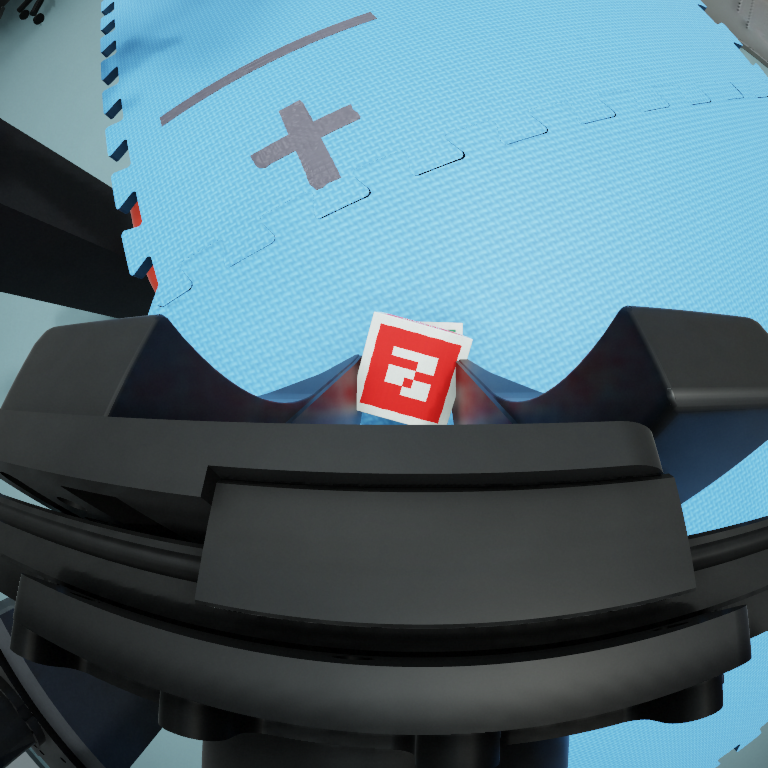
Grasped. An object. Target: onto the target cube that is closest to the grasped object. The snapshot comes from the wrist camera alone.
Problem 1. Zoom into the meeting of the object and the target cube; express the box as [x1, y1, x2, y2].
[320, 260, 540, 480]
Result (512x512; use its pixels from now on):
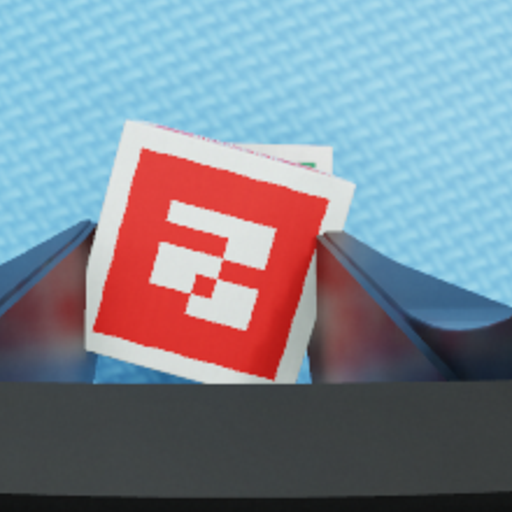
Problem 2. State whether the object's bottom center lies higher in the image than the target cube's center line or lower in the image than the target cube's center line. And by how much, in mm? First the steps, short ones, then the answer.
Bottom at (208, 236), target cube at (239, 234)
Gap along the axis ≈ 4.1 mm
Pushed straight on, it lands at (209, 238)
Its miss has a component of 3.8 px toward the bottom of the picture
Scale that way ≈ 5.65 px/mm
Offset = 3.8 / 5.65 = 0.7 mm
Answer: 0.7 mm lower
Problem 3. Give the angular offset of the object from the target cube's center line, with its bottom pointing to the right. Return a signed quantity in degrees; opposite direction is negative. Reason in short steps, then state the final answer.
Bottom at (208, 236)
30 mm back along its center line: (209, 263)
If it were straight, that would be at (204, 222)
The difference has a component of 5.3 px to the right
At about 7.14 px/mm, that's 5.3 / 7.14 = 0.7 mm
Its tail end leans asin(0.7 / 30) = 1° that way, so its bottom points to the left
Answer: -1
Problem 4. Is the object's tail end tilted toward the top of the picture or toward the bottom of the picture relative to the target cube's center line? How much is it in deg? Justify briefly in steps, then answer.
Bottom at (208, 236)
30 mm back along its center line: (209, 263)
If it were straight, that would be at (204, 222)
The difference has a component of 40.0 px toward the bottom of the picture
At about 7.13 px/mm, that's 40.0 / 7.13 = 5.6 mm
Its tail end leans asin(5.6 / 30) = 11° that way, so its bottom points toward the top of the picture
Answer: 11° down
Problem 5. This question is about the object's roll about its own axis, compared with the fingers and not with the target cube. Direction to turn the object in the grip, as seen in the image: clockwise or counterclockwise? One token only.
counterclockwise
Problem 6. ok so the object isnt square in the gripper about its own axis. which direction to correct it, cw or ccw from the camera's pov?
ccw
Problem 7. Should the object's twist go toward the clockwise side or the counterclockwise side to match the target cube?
counterclockwise
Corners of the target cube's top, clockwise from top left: (148, 140), (333, 145), (329, 330), (143, 325)
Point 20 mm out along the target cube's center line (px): (240, 225)
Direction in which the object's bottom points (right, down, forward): [0.06, -0.18, 0.98]
